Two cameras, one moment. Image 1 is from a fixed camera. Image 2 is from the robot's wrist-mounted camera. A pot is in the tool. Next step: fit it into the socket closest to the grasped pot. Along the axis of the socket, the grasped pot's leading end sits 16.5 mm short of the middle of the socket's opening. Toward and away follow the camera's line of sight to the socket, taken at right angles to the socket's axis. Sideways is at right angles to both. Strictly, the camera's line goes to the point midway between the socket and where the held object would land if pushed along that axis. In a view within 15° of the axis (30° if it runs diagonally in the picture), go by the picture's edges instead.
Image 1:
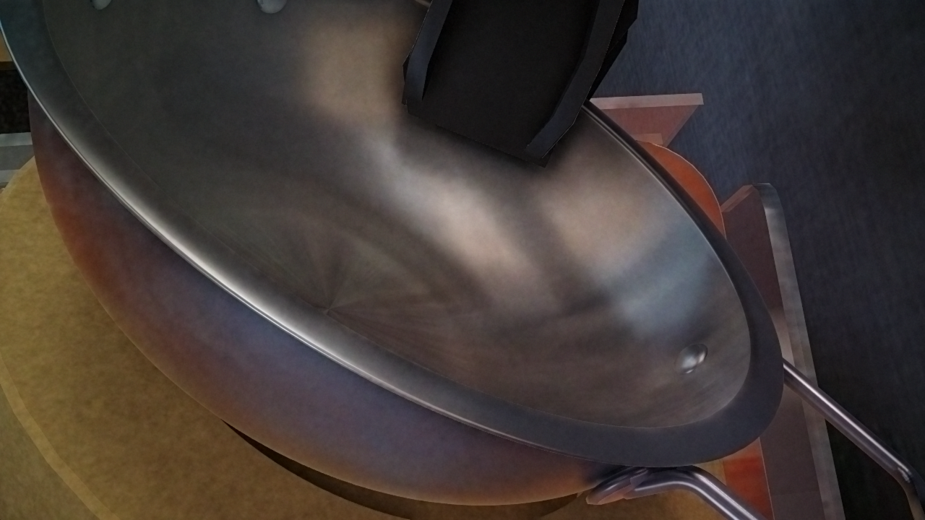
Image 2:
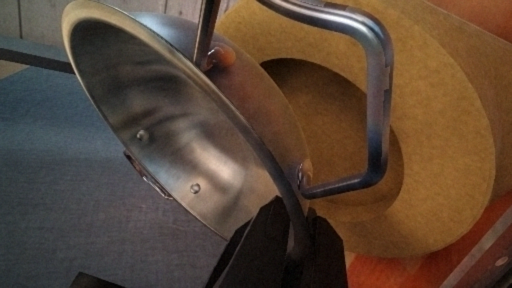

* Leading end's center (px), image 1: (326, 311)
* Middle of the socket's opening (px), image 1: (396, 320)
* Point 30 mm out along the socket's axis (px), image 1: (474, 176)
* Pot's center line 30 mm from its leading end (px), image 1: (440, 130)
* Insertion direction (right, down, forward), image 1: [-0.42, 0.75, 0.51]
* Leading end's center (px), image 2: (234, 112)
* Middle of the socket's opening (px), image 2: (300, 150)
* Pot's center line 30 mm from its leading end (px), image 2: (175, 163)
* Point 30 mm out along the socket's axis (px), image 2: (258, 195)
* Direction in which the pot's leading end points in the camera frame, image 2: [0.60, -0.62, 0.50]
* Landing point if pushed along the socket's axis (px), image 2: (260, 93)
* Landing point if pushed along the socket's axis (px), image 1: (285, 396)
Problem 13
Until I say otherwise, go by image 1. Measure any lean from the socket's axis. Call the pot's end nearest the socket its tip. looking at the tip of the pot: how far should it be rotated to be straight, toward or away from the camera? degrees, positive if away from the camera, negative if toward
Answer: +3°
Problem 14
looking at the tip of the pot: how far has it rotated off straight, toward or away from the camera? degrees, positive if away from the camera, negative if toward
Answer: -3°
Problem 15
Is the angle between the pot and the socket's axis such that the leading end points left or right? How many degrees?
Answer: Left, 5 degrees
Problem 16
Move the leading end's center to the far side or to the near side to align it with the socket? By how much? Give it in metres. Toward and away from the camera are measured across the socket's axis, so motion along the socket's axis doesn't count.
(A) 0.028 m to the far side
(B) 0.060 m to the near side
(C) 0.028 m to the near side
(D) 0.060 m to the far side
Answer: A
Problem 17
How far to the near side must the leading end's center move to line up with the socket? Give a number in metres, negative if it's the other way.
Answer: -0.028
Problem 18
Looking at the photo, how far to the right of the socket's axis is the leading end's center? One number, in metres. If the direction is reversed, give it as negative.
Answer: -0.010
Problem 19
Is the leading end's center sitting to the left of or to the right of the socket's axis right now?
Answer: Left
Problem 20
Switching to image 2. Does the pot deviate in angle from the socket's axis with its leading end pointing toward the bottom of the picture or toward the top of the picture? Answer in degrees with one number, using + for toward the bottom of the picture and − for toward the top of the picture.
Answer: -4
